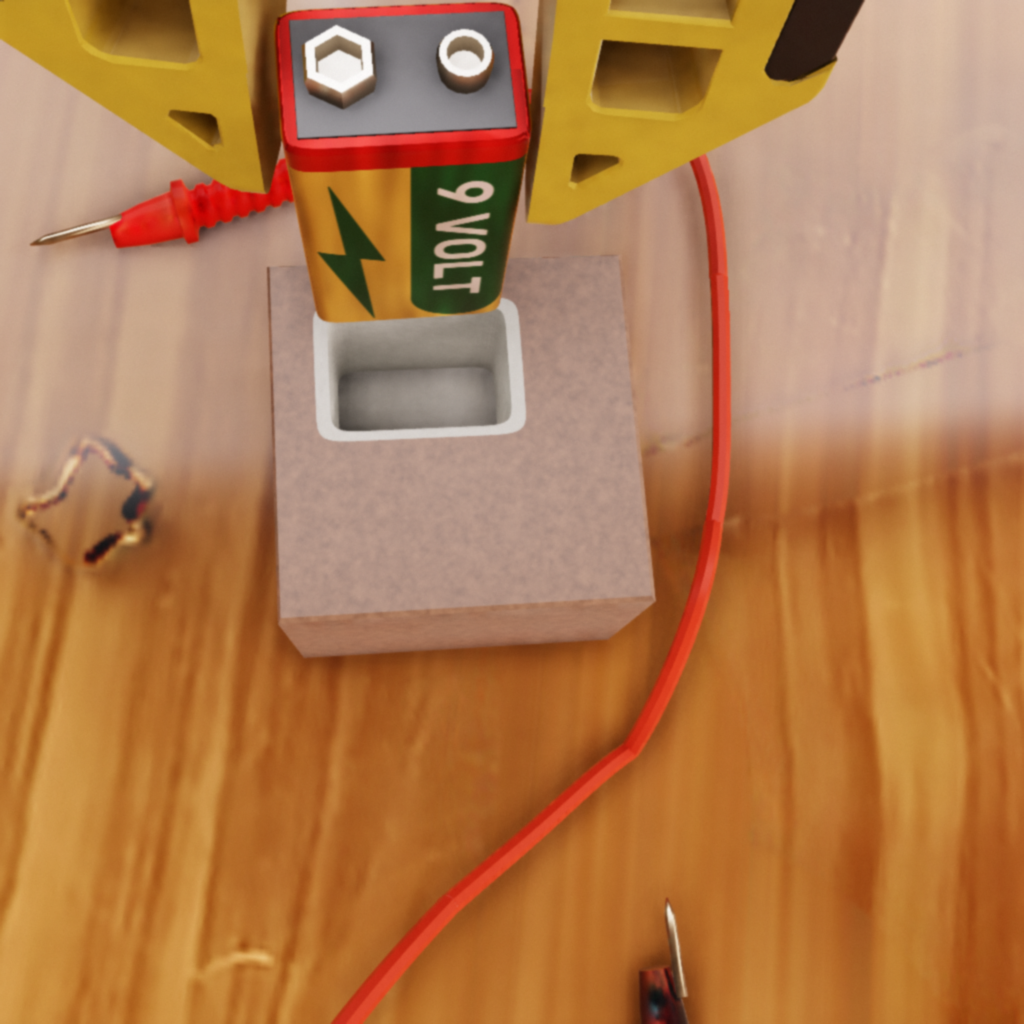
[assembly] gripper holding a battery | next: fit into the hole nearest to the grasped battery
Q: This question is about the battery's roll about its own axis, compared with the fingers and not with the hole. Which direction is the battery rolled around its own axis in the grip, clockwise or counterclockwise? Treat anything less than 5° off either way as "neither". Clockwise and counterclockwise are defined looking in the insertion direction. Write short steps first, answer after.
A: Across its bottom, its midline runs from (312, 270) to (496, 258)
Square in the fingers, that would run from (312, 255) to (496, 272)
So it's rolled about 9° counterclockwise
=> Counterclockwise

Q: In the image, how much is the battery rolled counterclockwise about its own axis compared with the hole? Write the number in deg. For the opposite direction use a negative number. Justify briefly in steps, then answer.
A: Across its bottom, its midline runs from (312, 270) to (496, 258)
Matched to the hole, that would run from (312, 267) to (496, 260)
So it's rolled about 2° counterclockwise
=> 2

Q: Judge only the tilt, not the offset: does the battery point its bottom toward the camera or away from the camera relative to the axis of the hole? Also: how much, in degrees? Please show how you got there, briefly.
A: If it were straight, the battery would be seen about 24° from end-on
It's seen about 24° from end-on
Its rear end leans 24 - 24 = 0°
=> 0°

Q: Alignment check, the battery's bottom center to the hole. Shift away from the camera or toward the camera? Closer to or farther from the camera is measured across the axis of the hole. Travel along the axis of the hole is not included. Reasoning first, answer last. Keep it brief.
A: Bottom at (405, 264), hole at (419, 368)
Gap along the axis ≈ 33.3 mm
Pushed straight in, it lands at (406, 351)
Its miss has a component of 16.4 px away from the camera
Scale that way ≈ 5.95 px/mm
Offset = 16.4 / 5.95 = 2.8 mm
=> Toward
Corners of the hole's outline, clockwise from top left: (326, 312), (504, 305), (513, 424), (331, 432)
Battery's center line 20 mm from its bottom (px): (404, 194)
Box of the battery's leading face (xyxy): [308, 203, 502, 326]
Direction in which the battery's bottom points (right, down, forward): [-0.08, 0.21, 0.97]
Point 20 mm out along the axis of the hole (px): (420, 320)
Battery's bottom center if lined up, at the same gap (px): (420, 283)
